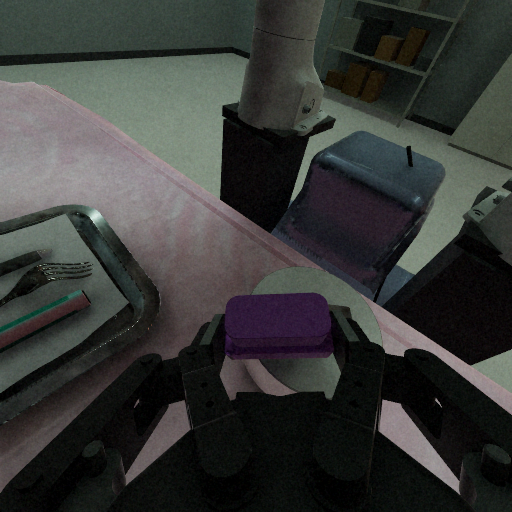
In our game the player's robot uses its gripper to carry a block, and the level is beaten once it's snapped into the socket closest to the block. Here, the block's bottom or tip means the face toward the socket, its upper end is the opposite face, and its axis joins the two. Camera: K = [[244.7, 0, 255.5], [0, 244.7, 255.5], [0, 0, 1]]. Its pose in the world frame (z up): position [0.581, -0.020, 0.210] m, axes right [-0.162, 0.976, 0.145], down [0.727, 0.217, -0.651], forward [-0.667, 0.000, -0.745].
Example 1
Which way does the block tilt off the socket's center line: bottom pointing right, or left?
Right
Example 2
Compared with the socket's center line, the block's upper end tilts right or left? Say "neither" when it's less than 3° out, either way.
Left
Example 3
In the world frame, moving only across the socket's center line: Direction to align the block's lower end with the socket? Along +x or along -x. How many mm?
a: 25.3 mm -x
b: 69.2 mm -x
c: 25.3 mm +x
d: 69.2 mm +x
a
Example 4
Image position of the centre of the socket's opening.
[314, 320]
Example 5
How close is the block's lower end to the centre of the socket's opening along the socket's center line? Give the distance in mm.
16.3 mm
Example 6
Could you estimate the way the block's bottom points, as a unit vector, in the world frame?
[-0.19, 0.20, -0.96]
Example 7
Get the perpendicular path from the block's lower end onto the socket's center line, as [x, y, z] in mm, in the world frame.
[-25.3, 30.4, 0.0]
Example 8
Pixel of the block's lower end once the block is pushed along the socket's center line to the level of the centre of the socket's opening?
[272, 343]
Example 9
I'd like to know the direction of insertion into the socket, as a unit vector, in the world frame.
[0.00, 0.00, -1.00]
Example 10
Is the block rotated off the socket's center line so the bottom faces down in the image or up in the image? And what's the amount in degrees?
Up, 9°
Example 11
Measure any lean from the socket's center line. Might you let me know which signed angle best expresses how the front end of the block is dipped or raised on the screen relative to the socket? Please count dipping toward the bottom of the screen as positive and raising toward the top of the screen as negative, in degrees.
-9°
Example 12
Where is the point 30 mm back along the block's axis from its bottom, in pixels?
[276, 319]
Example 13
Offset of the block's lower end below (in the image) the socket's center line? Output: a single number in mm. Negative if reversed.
+19.9
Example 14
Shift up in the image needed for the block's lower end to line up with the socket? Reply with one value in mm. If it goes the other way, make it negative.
+19.9
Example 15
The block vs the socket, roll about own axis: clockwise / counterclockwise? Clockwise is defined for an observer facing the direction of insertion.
Counterclockwise
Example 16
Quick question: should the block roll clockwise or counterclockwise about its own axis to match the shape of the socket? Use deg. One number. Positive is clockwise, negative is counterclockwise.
+3
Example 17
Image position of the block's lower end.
[277, 333]
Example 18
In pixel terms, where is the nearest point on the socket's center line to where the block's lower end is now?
[321, 310]
